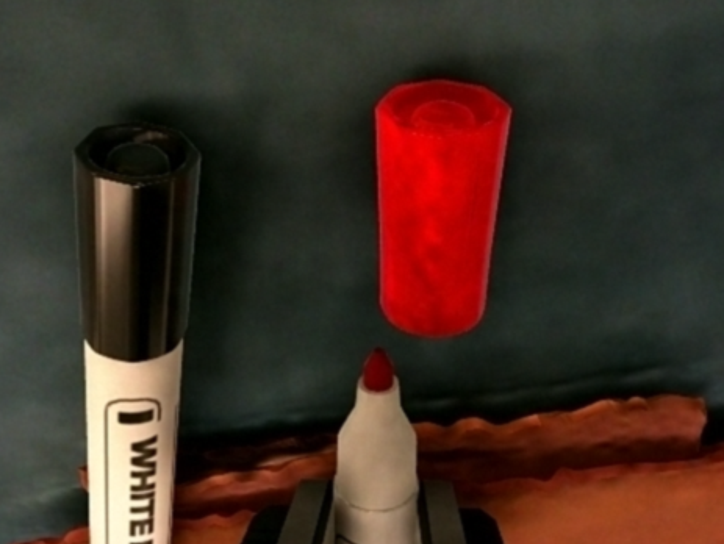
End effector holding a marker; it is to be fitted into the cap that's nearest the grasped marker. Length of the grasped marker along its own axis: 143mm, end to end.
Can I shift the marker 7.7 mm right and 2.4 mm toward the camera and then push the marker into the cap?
Not yet. Tilt the marker's back end 7 deg away from the camera, pivoting on its leading end. Then make that move, and push it straight in.
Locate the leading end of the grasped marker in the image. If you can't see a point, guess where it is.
(379, 350)
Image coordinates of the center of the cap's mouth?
(432, 304)
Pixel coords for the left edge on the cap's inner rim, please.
(387, 303)
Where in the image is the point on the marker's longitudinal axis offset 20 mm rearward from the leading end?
(376, 452)
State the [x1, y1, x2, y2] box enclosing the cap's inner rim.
[387, 278, 478, 333]
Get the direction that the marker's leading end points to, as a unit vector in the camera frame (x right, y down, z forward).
[0.03, -0.90, -0.44]
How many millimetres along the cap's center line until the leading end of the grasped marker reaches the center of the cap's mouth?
11.0 mm
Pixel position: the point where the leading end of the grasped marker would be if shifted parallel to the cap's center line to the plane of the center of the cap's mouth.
(379, 292)
